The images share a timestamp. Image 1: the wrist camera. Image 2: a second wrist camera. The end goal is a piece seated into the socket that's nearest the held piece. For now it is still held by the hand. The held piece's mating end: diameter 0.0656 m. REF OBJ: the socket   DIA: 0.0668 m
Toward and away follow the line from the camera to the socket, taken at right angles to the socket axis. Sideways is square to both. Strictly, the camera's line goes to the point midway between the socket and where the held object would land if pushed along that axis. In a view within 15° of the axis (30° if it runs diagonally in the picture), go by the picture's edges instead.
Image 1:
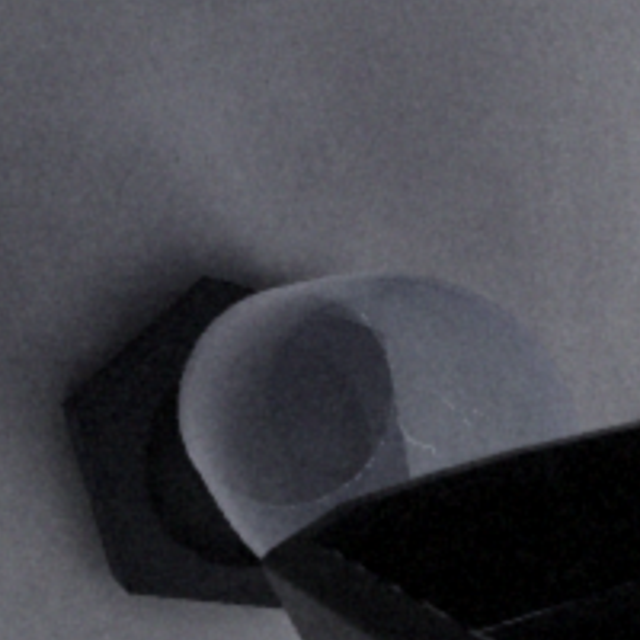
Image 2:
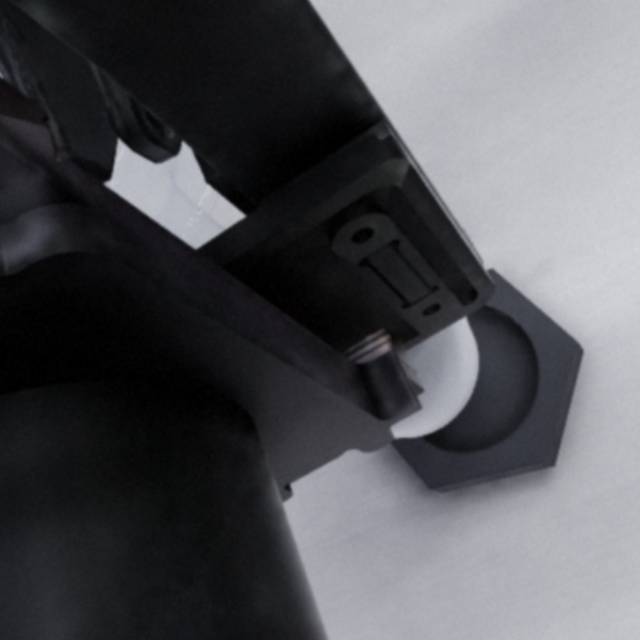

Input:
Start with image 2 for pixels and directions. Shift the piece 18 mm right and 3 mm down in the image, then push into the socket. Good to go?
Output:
Yes. It's already straight, so go ahead.
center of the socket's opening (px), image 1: (264, 455)
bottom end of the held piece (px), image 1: (295, 400)
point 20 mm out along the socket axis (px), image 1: (294, 470)
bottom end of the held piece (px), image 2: (409, 365)
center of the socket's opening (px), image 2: (461, 375)
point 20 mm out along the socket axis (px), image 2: (447, 364)
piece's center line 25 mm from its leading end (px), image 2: (387, 351)
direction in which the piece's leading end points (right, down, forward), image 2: [0.46, 0.33, 0.82]
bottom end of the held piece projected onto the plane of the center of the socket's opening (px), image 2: (421, 374)
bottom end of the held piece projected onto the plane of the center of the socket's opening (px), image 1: (270, 391)
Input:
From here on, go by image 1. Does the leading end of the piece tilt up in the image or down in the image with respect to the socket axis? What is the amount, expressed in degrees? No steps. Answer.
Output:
0 deg
